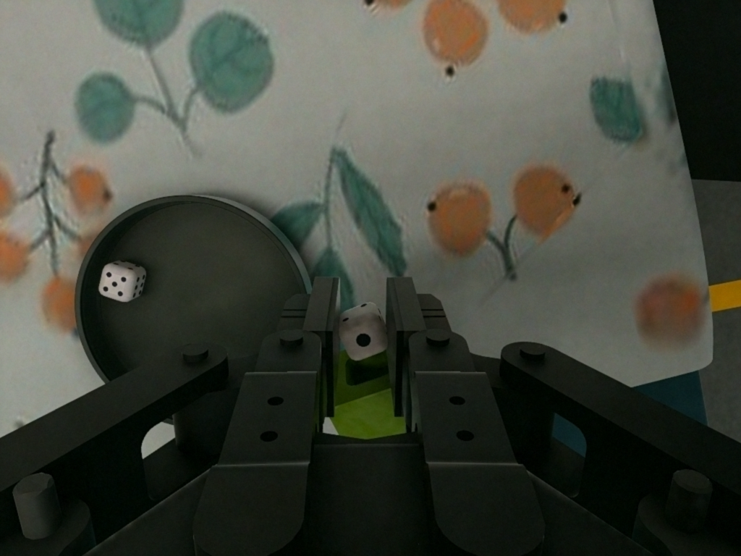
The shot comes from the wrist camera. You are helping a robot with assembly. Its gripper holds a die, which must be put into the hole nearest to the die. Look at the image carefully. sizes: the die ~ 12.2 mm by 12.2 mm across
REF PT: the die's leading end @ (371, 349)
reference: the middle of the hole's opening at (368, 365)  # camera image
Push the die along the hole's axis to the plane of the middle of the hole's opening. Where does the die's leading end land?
(379, 366)
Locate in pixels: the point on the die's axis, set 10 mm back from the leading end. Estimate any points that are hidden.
(357, 319)
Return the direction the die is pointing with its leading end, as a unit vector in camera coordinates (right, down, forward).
[0.39, 0.87, 0.30]
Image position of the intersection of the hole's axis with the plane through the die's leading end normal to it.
(360, 348)
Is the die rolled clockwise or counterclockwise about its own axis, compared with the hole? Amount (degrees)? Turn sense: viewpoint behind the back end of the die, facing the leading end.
Counterclockwise, 1°
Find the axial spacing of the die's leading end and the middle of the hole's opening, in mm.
6.4 mm
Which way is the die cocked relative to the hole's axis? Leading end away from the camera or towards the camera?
Towards
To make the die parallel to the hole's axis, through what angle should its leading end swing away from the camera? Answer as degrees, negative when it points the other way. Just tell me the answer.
10
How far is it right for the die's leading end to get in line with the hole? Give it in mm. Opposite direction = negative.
-2.9
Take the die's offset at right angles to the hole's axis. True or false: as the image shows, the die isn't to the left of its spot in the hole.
True
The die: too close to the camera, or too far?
Too close
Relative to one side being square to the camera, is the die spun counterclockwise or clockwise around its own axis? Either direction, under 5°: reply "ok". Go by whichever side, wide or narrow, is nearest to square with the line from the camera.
Clockwise
